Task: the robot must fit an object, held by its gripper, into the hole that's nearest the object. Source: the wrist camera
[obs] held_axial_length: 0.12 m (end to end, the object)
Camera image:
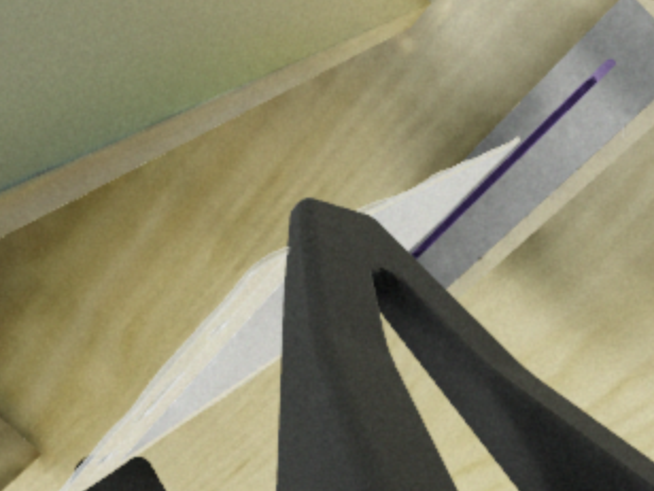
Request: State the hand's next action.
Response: Tilt the object's back end 6° up in the image and 3° away from the camera, pivoting on its leading end. Move the object 9.8 mm up in the image and 12.8 mm towards the camera. Then push it straight in.
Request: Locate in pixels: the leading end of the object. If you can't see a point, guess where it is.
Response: [427, 232]
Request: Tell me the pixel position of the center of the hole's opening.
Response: [495, 175]
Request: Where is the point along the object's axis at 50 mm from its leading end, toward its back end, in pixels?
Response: [341, 284]
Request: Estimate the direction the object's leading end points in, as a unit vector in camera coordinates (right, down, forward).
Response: [0.48, -0.30, 0.83]
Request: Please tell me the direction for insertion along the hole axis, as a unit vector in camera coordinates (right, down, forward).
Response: [0.55, -0.22, 0.80]
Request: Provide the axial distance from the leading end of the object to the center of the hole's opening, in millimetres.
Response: 25.8 mm
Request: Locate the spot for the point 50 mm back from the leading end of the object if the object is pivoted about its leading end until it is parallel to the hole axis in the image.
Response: [324, 266]
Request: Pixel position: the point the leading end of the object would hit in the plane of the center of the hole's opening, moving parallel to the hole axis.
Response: [466, 218]
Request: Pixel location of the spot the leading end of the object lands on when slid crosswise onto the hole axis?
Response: [457, 185]
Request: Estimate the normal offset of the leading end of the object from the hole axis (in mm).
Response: 16.1 mm
